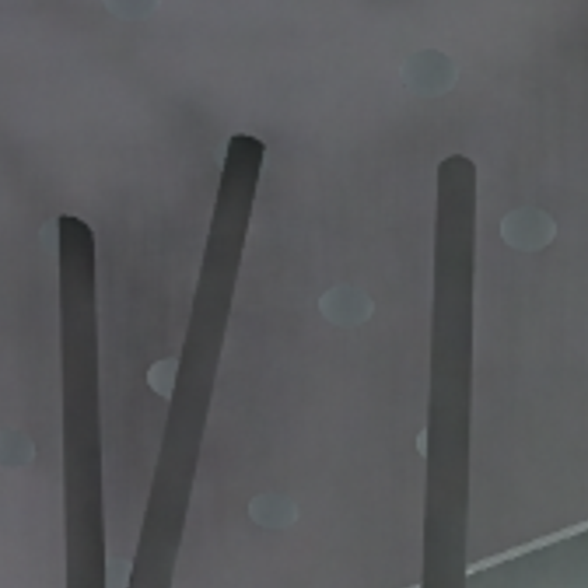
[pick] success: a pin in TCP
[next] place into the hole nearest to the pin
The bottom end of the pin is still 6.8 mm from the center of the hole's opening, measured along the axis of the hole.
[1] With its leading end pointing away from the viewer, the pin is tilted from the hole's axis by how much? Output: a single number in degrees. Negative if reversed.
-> -3
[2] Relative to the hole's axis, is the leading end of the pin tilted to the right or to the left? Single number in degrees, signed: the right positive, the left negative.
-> -1
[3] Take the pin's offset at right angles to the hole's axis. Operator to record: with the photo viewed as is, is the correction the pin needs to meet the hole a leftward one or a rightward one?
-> Leftward
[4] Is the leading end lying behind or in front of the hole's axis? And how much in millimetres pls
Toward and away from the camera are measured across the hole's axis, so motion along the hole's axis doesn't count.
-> 0 mm
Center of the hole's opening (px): (429, 73)
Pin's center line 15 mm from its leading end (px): (449, 399)
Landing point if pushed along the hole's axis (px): (463, 74)
